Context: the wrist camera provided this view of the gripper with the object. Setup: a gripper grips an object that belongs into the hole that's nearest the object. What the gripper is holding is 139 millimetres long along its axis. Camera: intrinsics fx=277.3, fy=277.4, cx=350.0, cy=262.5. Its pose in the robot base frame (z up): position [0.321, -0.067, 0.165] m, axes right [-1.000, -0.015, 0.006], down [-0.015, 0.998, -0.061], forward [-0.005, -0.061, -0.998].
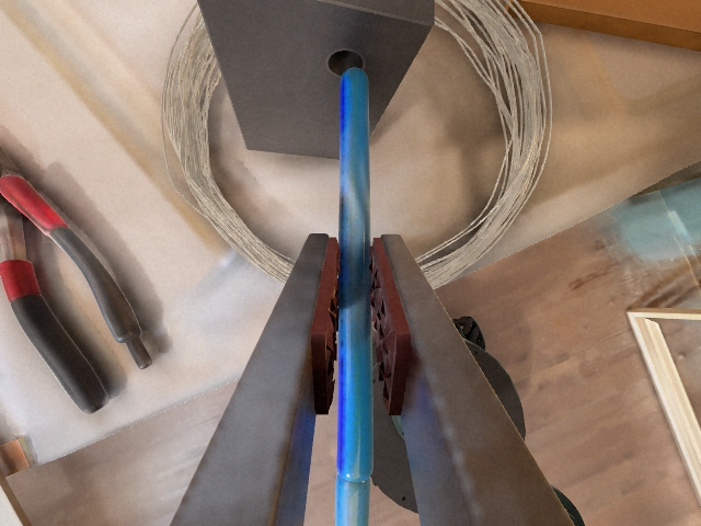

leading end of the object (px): [354, 75]
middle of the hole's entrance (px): [345, 64]
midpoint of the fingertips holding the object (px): [354, 264]
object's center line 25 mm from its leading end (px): [354, 144]
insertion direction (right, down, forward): [0.02, -1.00, 0.06]
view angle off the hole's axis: 51 deg
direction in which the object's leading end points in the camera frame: [0.01, -0.98, 0.21]
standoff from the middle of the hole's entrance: 3.4 mm
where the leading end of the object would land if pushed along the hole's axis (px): [354, 65]
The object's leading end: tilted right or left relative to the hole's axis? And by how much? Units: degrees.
0 deg
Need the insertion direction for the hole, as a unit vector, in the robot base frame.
[0.00, -1.00, 0.00]
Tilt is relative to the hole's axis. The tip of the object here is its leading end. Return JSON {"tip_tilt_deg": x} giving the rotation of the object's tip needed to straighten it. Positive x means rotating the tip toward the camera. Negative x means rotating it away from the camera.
{"tip_tilt_deg": 8}
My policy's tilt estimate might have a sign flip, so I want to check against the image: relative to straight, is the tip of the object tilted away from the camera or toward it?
The tip is tilted away from the camera.
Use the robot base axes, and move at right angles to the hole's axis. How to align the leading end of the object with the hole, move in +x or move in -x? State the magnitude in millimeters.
2.9 mm +x
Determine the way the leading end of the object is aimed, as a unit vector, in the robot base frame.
[0.01, -0.99, -0.15]
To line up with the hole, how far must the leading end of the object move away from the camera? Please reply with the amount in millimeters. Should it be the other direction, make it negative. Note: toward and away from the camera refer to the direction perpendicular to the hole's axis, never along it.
-0.3
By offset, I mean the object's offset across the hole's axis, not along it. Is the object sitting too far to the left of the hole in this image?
No
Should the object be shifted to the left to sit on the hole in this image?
Yes
